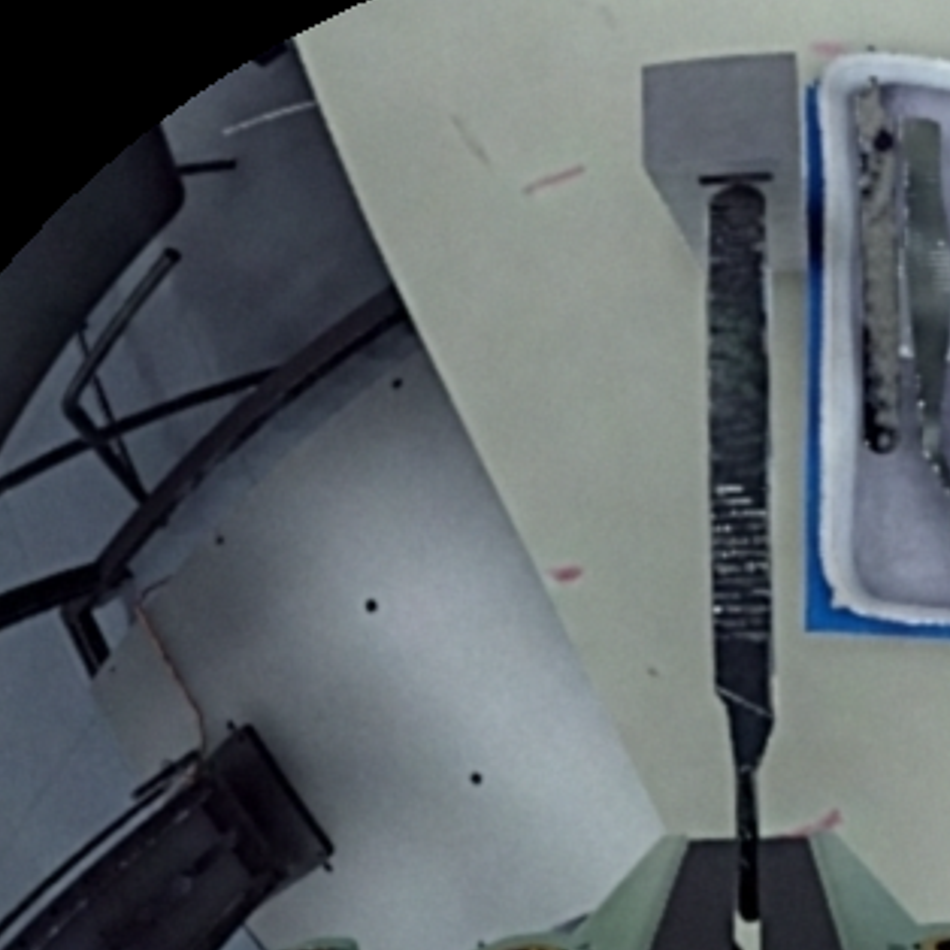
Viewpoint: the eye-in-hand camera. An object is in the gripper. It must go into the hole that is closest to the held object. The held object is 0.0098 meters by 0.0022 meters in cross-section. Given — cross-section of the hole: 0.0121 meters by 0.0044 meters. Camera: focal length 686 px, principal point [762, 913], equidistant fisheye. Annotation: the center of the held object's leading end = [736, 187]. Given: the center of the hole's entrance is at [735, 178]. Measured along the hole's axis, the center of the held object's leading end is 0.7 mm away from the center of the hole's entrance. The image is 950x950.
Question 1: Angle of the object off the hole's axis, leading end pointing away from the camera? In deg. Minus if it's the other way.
+18
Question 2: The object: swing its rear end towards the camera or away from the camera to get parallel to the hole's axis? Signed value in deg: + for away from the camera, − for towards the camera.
+18
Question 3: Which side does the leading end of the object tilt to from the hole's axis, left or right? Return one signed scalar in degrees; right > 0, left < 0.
+1
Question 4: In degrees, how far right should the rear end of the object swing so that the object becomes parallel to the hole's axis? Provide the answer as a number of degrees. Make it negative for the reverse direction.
+1
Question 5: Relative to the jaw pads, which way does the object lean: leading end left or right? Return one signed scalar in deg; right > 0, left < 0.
0
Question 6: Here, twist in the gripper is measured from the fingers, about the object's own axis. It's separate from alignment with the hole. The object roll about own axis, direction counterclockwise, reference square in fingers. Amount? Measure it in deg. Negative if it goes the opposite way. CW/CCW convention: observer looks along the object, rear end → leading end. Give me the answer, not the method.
+7
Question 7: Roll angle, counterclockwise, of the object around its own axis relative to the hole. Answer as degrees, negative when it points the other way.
+2
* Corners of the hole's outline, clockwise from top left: [696, 176], [772, 171], [773, 181], [700, 186]
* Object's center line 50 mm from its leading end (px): [740, 420]
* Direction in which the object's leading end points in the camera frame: [-0.02, -0.96, -0.28]
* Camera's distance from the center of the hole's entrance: 13.4 cm
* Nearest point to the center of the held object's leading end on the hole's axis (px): [735, 181]
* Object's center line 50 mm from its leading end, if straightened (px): [745, 443]
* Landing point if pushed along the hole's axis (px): [736, 184]
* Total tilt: 18°
